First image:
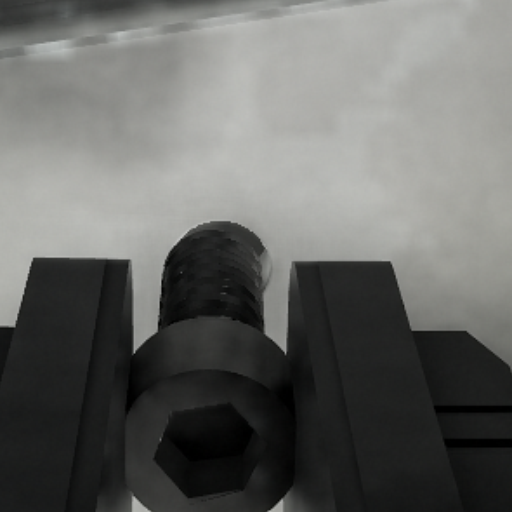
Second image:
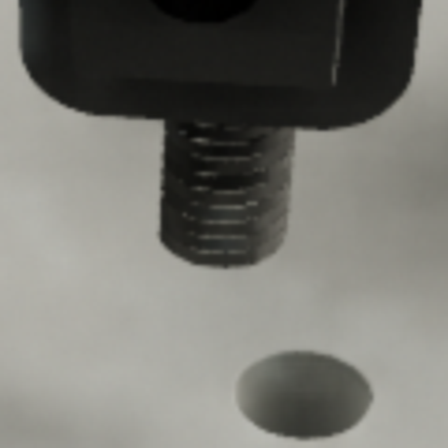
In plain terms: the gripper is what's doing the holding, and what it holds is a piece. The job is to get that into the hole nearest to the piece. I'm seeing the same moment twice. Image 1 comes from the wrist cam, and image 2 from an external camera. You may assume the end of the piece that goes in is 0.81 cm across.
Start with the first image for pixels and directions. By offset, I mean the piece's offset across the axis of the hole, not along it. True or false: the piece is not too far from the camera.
True
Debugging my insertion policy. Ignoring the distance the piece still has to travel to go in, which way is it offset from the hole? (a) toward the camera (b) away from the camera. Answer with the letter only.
a
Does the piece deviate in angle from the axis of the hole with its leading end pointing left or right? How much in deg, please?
left, 1 degree
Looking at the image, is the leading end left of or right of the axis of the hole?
left
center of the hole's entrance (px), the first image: (220, 268)
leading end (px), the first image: (212, 274)
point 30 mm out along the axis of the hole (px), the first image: (209, 430)
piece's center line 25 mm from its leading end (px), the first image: (209, 427)
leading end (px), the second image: (222, 236)
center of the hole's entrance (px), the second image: (302, 393)
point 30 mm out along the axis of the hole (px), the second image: (326, 47)
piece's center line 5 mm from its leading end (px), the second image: (226, 178)
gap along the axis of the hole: 14.2 mm
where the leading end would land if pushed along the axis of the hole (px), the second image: (216, 388)
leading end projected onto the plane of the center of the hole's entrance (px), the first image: (217, 209)
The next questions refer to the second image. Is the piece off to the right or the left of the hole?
It's off to the left.
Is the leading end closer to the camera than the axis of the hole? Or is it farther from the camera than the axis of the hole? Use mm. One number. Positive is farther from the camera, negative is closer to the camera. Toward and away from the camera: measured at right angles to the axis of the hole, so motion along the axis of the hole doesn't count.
0.0
